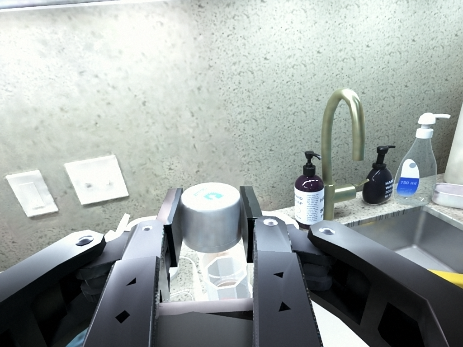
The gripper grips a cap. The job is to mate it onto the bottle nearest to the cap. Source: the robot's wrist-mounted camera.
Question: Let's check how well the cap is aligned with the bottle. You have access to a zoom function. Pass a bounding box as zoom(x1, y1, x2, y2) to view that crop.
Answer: zoom(120, 150, 310, 340)
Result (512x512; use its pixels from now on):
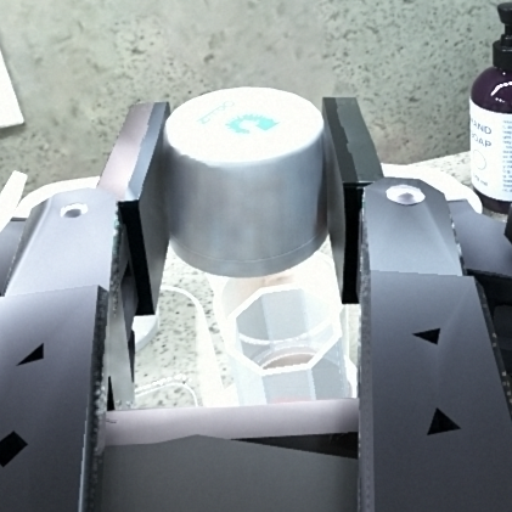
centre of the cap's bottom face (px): [249, 222]
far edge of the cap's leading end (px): [242, 177]
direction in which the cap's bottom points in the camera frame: [0.01, 0.92, 0.39]
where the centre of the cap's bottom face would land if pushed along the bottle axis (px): [271, 341]
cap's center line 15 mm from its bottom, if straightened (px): [237, 158]
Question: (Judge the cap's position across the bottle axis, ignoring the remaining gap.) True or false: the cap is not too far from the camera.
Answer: True
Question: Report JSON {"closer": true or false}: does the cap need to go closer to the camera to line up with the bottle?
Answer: {"closer": false}
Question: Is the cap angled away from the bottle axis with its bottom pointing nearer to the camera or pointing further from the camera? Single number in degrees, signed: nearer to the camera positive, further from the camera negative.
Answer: -1.4
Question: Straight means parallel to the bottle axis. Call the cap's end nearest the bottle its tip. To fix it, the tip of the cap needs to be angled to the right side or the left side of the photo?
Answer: It needs to be angled to the right side.
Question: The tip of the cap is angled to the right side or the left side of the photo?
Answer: It is angled to the left side.
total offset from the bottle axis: 5.0 mm
